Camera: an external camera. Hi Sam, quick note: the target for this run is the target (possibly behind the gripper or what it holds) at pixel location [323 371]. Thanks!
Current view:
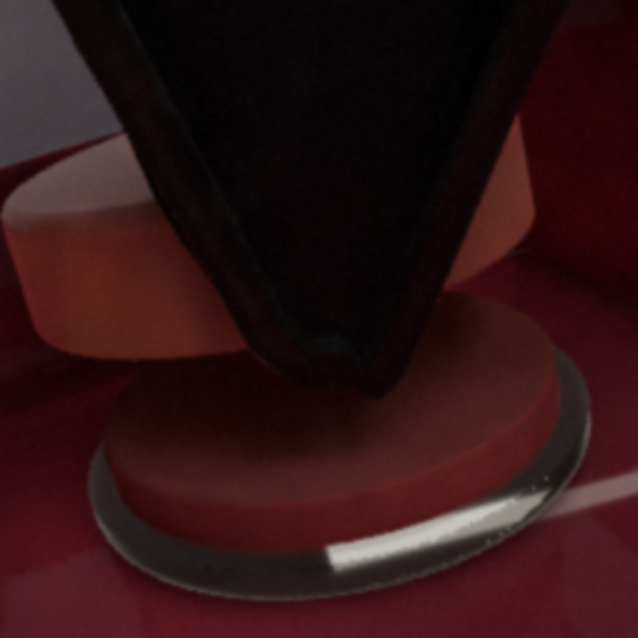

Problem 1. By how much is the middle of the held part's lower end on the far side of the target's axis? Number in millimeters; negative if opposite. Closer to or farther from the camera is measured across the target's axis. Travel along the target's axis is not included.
9.8
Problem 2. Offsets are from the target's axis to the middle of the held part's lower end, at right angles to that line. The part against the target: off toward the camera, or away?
away
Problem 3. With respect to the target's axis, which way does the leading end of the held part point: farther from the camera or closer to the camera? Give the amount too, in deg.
0.5 degrees farther
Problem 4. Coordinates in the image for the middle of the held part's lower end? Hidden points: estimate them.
[279, 246]
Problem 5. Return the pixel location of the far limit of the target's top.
[305, 296]
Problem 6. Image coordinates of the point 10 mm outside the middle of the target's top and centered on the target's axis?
[304, 282]
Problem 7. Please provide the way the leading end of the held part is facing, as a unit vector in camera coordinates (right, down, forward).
[0.23, 0.84, 0.49]
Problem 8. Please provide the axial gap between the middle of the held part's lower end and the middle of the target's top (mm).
11.5
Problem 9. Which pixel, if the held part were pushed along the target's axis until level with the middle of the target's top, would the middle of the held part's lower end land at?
[300, 340]
